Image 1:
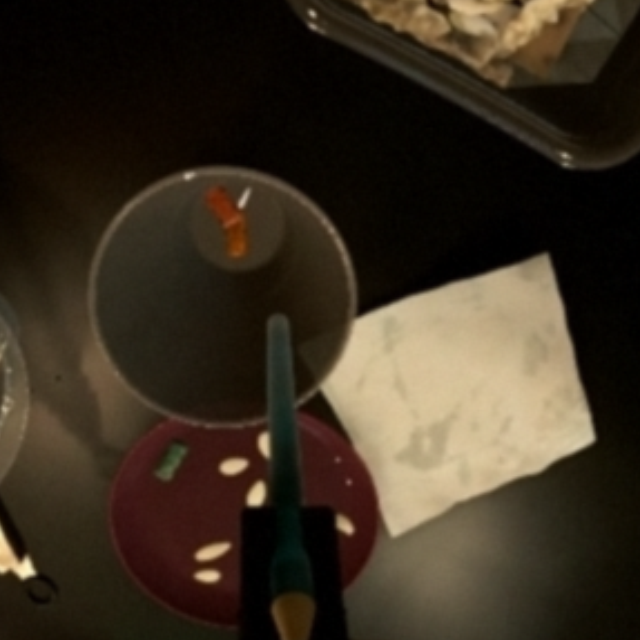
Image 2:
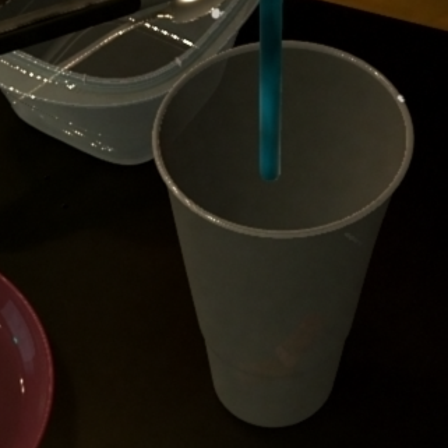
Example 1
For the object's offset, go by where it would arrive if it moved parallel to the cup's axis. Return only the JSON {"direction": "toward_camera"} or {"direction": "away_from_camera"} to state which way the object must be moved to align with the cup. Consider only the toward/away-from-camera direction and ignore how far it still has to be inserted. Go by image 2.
{"direction": "away_from_camera"}
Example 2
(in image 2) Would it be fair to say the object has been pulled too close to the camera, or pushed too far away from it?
pulled
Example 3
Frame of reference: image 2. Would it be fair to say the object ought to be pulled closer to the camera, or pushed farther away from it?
pushed
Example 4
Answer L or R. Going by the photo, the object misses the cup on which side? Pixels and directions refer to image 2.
L
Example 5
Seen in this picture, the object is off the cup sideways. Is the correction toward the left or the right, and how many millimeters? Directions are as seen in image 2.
Toward the right, 4.1 mm
